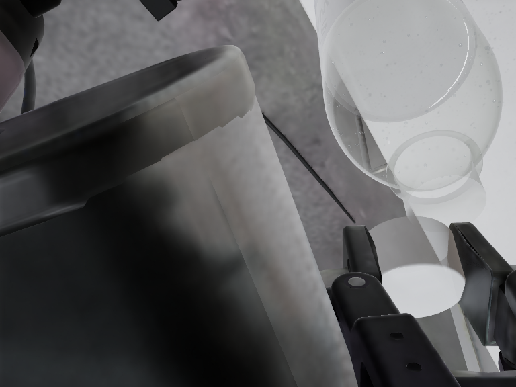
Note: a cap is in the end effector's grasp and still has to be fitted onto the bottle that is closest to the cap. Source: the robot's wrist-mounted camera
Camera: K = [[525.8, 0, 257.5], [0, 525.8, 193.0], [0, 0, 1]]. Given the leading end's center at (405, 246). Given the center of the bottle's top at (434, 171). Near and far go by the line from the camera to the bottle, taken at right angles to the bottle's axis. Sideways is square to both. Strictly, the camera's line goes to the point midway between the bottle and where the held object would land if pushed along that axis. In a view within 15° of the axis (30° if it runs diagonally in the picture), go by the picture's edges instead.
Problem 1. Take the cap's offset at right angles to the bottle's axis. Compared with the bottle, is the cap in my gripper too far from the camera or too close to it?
It's too far from the camera.

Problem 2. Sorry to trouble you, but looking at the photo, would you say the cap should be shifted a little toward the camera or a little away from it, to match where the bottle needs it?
toward

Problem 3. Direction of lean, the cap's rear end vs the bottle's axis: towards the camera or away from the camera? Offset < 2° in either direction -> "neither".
away

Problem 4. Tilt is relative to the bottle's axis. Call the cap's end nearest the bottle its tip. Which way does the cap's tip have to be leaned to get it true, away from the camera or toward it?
Away

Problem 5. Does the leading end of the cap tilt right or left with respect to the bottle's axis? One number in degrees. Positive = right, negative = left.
2
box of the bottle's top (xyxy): [386, 133, 483, 205]
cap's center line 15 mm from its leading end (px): (413, 286)
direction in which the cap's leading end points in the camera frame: [0.03, -0.72, 0.69]
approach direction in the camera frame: [0.04, -0.67, 0.74]
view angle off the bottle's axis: 42°
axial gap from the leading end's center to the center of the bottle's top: 30.1 mm
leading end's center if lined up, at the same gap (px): (454, 232)
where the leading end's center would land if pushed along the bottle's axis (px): (391, 185)
